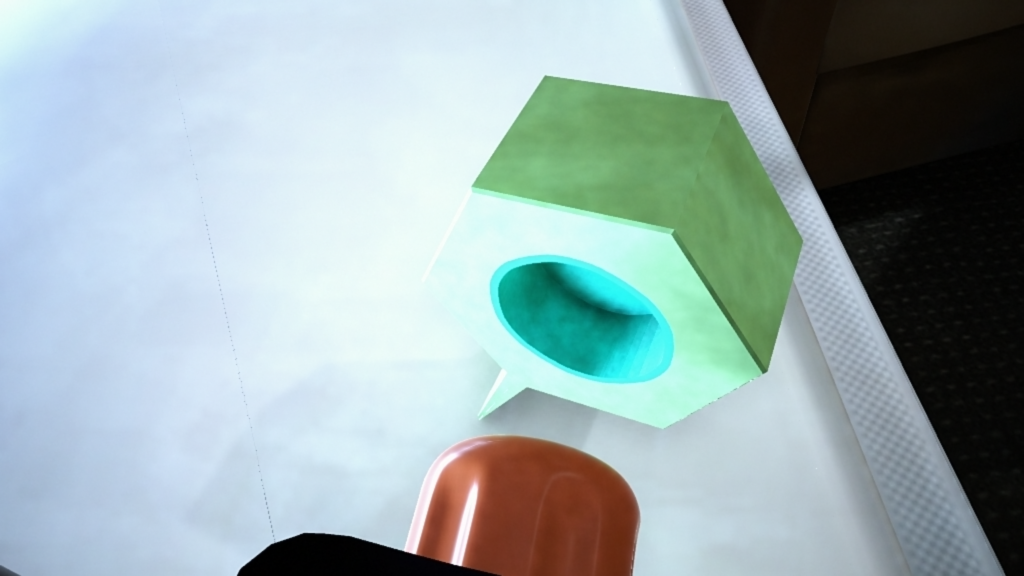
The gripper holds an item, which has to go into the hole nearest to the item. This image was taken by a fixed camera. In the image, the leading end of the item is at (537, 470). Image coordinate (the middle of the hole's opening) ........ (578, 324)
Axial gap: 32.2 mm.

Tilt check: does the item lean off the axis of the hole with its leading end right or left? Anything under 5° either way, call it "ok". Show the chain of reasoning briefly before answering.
Leading end at (537, 470)
10 mm back along its center line: (524, 539)
If it were straight, that would be at (509, 534)
The difference has a component of 16.3 px right
At about 7.47 px/mm, that's 16.3 / 7.47 = 2.2 mm
Its back end leans asin(2.2 / 10) = 13° that way, so its leading end points left
Answer: Left

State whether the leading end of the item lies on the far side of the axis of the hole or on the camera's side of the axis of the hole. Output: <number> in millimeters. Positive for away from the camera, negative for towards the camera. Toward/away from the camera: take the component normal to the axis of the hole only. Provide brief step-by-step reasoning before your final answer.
Leading end at (537, 470), hole at (578, 324)
Gap along the axis ≈ 32.2 mm
Pushed straight in, it lands at (612, 302)
Its miss has a component of 33.7 px towards the camera
Scale that way ≈ 3.27 px/mm
Offset = 33.7 / 3.27 = 10.3 mm
Answer: -10.3

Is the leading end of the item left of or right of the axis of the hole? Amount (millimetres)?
Right, 3.8 mm

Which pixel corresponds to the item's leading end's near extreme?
(555, 434)

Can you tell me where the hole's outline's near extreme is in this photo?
(599, 274)

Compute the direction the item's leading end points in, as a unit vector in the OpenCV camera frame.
[0.20, -0.80, 0.56]

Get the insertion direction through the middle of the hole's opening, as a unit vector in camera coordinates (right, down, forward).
[0.41, -0.73, 0.55]
